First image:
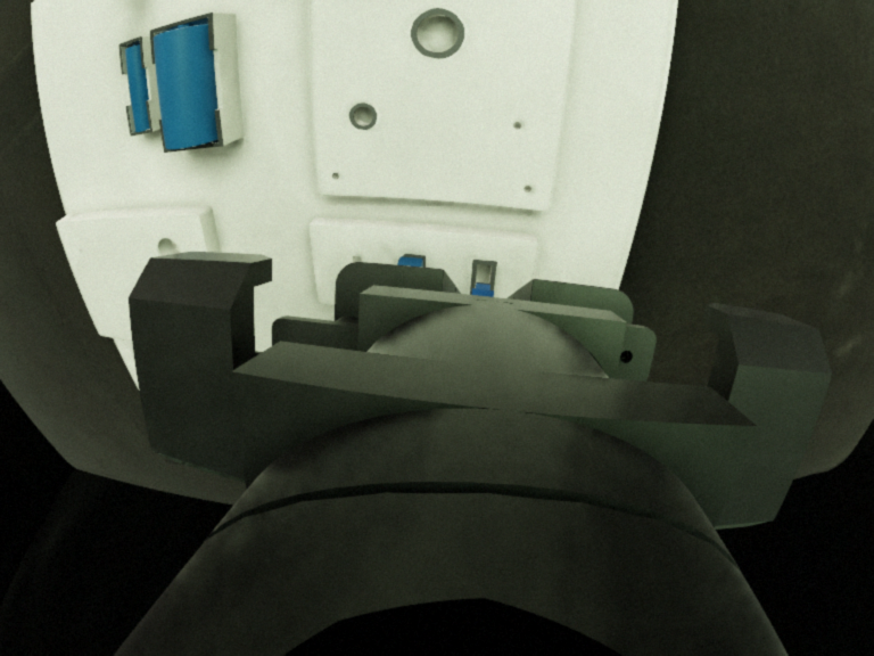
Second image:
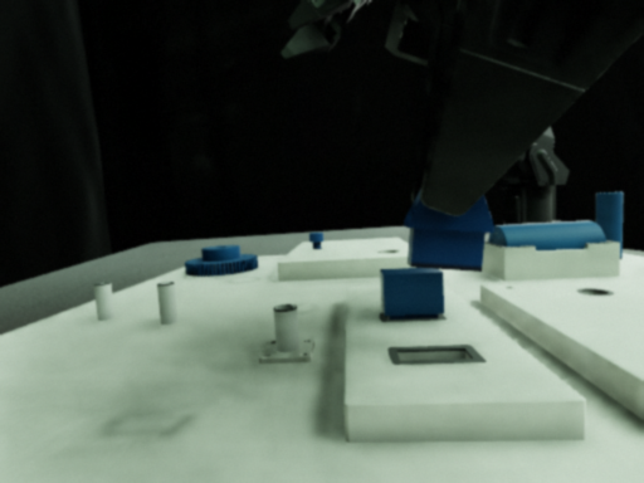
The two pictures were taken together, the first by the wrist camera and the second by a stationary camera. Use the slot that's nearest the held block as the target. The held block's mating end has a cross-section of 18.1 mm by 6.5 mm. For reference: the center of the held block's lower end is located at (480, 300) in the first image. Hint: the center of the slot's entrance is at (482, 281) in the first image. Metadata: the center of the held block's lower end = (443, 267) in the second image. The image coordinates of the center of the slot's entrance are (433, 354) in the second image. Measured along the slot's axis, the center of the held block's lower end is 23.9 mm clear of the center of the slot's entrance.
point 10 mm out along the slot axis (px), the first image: (482, 291)
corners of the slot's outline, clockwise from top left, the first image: (477, 263), (492, 265), (488, 297), (473, 296)
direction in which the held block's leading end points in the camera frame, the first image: [0.12, -0.50, 0.86]
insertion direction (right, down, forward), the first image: [0.11, -0.60, 0.80]
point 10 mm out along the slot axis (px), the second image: (432, 318)
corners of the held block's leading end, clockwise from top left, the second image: (407, 263), (473, 267), (481, 271), (410, 267)
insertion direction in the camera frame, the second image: [0.06, 0.99, 0.09]
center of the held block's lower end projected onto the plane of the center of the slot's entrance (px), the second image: (445, 352)
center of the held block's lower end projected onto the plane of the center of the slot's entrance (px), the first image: (482, 275)
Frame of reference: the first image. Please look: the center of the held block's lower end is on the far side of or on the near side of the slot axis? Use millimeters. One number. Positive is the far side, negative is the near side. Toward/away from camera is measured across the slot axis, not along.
-3.4
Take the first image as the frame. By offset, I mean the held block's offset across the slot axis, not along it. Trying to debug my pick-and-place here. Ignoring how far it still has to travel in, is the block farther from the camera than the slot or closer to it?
Closer
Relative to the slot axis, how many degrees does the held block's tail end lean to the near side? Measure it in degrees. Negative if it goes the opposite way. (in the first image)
6
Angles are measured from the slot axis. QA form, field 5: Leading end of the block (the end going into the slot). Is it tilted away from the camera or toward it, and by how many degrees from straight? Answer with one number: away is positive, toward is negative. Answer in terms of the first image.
6°
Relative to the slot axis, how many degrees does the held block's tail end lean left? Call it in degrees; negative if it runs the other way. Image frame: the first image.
0
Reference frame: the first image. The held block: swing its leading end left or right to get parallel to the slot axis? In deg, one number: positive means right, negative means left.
0
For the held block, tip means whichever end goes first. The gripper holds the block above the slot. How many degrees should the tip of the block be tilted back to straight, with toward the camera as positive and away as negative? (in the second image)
-2°
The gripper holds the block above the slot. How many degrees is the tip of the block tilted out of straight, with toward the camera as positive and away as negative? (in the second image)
+2°
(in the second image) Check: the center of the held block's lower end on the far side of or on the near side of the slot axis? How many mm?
far side, 1.4 mm
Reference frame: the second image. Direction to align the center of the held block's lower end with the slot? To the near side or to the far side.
near side
